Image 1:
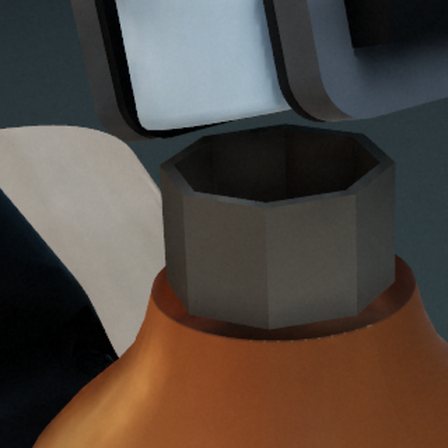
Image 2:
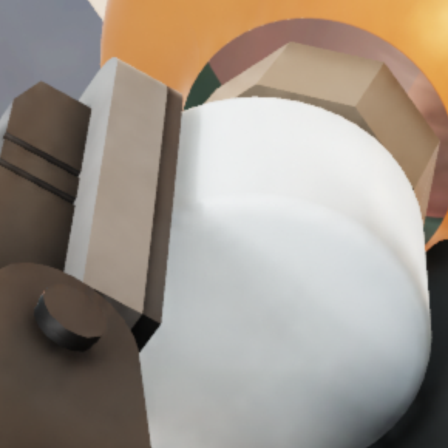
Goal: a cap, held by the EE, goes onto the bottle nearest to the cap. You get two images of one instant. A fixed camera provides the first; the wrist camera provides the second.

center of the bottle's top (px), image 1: (276,163)
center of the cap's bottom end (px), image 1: (283,102)
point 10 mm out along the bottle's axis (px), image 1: (273,70)
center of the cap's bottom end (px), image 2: (258,232)
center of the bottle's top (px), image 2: (286,207)
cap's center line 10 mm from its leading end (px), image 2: (255,297)
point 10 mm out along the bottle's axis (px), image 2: (258,248)
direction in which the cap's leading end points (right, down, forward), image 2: [0.08, -0.52, 0.85]
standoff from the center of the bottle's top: 6.7 mm
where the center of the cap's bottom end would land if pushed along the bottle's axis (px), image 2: (276,205)
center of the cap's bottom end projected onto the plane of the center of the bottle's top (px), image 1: (284,164)
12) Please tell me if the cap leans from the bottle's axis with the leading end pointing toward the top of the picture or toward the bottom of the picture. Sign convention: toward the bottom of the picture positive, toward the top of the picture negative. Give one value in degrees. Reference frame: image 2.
-11
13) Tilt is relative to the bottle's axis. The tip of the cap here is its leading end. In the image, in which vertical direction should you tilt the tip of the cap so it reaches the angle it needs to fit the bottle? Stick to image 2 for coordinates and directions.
Down
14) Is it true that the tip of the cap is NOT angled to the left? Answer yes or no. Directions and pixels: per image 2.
no
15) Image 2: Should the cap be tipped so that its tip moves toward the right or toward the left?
Its tip should move toward the right.
